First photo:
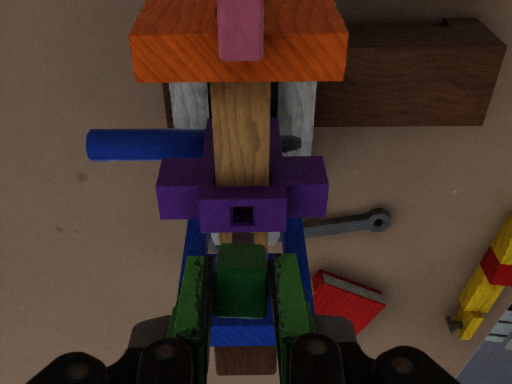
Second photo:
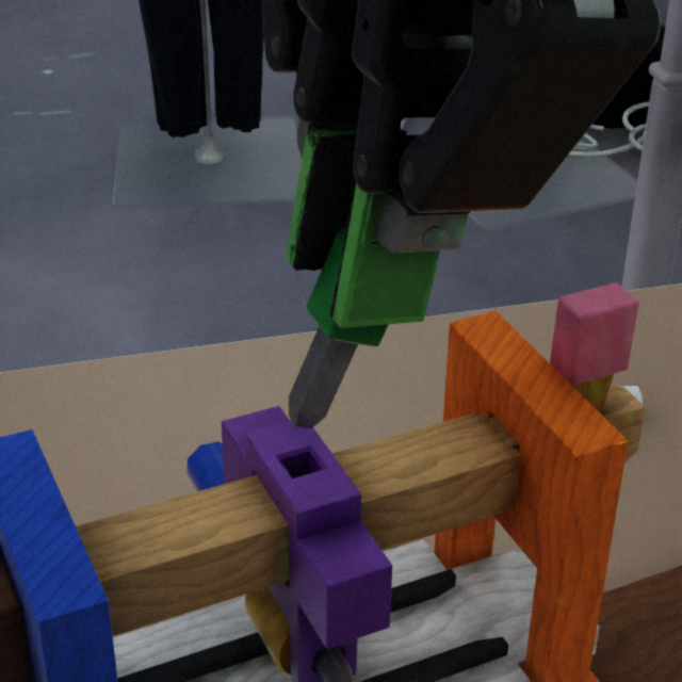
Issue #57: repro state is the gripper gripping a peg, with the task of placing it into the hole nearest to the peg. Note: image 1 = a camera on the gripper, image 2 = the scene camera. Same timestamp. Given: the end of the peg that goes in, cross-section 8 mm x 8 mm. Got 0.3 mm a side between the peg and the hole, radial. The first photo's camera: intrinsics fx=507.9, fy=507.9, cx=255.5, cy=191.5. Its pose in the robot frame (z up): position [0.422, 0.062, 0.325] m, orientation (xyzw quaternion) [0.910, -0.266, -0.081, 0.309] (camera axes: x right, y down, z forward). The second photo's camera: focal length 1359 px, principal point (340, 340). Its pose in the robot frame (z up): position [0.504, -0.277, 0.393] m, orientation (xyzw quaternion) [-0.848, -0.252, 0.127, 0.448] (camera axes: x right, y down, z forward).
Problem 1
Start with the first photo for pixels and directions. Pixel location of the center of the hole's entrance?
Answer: (242, 216)
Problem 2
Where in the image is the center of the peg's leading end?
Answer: (242, 238)
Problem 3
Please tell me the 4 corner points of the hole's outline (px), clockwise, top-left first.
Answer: (231, 207), (254, 207), (254, 224), (231, 225)
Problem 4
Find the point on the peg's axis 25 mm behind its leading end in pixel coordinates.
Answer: (241, 261)
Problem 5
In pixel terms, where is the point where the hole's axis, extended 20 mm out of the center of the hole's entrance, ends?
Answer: (242, 250)
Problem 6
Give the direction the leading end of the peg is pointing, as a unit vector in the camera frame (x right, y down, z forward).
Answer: [-0.01, -0.23, 0.97]
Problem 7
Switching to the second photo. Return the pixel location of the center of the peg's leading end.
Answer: (300, 422)
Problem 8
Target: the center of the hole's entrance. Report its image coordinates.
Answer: (301, 462)
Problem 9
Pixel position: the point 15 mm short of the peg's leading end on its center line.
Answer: (321, 373)
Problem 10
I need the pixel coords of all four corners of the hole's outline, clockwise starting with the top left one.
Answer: (277, 456), (310, 447), (324, 467), (292, 477)
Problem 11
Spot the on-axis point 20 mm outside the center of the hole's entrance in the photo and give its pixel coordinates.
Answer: (300, 400)
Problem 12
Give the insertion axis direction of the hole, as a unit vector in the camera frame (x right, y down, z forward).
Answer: [-0.01, 0.82, 0.57]
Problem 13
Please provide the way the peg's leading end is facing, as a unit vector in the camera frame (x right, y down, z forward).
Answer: [-0.38, 0.85, 0.37]
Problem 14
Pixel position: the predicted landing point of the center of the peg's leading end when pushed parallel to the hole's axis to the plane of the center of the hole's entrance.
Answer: (300, 462)
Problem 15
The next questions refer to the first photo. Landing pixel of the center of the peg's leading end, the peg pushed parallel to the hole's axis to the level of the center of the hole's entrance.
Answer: (242, 216)
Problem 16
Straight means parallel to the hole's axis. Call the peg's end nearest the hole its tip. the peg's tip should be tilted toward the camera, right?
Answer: yes
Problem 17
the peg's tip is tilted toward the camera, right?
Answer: no
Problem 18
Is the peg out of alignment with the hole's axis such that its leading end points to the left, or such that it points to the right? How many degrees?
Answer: 0.5° right
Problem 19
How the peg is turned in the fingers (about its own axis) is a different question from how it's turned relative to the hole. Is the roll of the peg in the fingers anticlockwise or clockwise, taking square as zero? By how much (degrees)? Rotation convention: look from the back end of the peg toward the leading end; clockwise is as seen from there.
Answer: 2.1° clockwise
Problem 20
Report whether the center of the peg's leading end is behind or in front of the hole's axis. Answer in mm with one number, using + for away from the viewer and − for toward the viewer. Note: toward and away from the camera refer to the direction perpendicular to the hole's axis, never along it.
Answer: 0.3
